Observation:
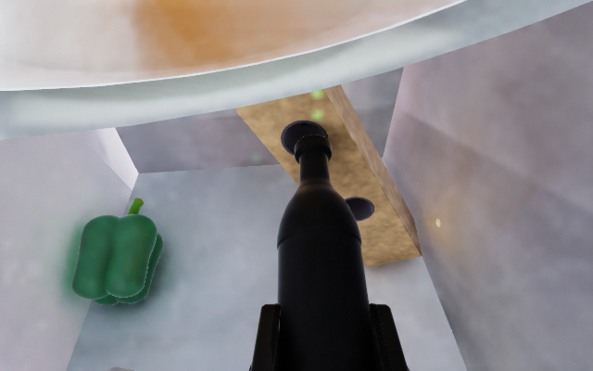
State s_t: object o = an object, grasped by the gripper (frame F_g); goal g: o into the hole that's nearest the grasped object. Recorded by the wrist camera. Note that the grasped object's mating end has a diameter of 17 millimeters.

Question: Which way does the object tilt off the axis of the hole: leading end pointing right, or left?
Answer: left
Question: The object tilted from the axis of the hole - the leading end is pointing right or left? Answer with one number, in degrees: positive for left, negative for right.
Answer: 5
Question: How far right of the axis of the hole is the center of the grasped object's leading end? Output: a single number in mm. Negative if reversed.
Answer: 4.0
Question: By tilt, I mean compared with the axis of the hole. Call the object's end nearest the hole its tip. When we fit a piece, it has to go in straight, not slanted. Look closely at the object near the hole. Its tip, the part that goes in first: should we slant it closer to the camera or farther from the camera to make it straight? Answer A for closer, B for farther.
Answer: B
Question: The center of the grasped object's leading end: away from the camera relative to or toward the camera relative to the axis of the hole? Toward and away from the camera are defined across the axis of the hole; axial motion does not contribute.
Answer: toward
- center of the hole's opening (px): [304, 140]
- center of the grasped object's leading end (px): [312, 145]
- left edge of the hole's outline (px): [283, 138]
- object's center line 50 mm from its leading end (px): [318, 247]
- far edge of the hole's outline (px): [303, 155]
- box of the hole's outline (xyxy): [283, 122, 325, 155]
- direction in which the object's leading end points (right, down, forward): [-0.02, -0.83, 0.56]
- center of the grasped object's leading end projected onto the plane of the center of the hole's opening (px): [313, 138]
